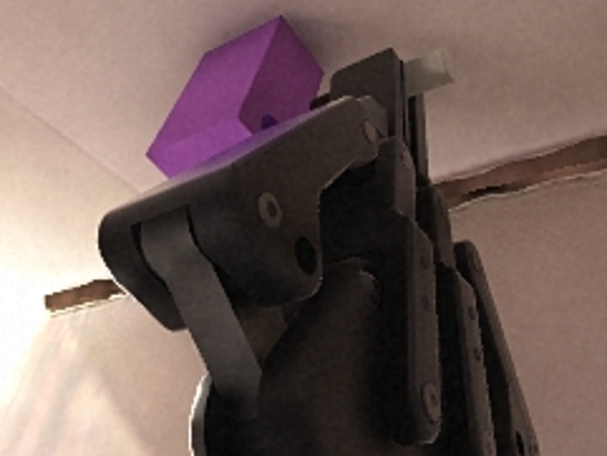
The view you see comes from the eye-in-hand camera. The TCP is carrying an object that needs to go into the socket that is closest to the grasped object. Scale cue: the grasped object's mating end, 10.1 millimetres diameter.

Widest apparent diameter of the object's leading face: 31 px
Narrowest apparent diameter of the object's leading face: 15 px
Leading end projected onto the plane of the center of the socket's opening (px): (277, 129)
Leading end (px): (318, 113)
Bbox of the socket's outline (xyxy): [260, 114, 282, 146]
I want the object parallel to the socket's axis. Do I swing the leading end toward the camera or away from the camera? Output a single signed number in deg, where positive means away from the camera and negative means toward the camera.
0
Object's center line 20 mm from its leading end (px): (373, 91)
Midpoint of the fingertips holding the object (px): (376, 81)
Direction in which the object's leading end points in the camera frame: [-0.84, 0.32, 0.44]
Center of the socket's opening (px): (271, 130)
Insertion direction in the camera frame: [-0.84, 0.31, 0.45]
